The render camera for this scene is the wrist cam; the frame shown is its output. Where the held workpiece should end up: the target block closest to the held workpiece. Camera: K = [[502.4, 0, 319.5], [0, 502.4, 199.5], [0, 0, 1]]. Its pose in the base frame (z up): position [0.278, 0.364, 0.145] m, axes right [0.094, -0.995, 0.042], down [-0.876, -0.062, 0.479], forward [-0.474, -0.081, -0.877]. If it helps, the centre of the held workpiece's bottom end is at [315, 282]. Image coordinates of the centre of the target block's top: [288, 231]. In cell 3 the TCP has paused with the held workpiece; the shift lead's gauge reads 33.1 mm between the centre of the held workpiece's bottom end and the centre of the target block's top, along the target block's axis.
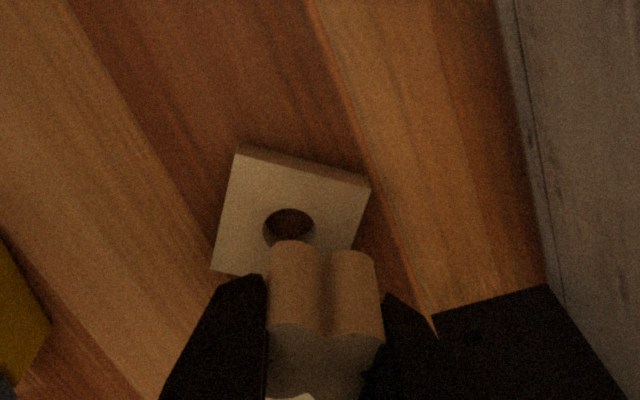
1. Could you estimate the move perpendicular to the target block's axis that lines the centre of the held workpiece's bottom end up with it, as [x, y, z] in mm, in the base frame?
[-6.3, 7.0, 0.0]
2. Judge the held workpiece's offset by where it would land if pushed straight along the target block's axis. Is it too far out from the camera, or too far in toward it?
Too far in toward the camera, 6 mm.
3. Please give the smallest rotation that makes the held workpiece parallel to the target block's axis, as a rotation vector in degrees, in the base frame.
[1, 5, 0]
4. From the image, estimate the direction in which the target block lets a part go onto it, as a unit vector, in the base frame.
[0.00, 0.00, -1.00]
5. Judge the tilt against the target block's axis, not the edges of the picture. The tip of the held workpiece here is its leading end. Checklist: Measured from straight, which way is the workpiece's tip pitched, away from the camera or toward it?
The tip is pitched 5° toward the camera.
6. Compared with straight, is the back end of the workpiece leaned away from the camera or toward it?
Away from the camera
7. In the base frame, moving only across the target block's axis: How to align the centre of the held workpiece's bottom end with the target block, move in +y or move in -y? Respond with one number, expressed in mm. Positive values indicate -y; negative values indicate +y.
-7
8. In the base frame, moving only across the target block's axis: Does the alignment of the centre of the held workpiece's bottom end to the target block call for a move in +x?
No
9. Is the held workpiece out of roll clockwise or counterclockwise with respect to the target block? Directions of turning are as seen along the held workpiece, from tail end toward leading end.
Counterclockwise
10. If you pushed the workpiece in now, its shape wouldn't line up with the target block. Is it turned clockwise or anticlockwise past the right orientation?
It's turned anticlockwise past it.
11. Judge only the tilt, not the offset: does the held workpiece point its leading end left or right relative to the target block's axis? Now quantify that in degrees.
Right, 2 degrees
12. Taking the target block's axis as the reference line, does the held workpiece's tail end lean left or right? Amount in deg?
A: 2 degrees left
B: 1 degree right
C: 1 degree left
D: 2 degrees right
A
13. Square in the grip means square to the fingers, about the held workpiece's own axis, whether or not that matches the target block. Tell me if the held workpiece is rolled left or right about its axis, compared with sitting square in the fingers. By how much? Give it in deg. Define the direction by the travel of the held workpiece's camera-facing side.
Right, 1 degree
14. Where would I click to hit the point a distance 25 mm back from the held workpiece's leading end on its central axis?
[315, 363]
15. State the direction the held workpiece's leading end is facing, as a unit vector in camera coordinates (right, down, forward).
[-0.01, -0.55, 0.84]
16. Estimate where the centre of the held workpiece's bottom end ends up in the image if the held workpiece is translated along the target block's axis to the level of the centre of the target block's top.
[311, 216]
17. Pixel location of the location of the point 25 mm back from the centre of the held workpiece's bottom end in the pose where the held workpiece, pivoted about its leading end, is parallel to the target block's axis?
[319, 356]
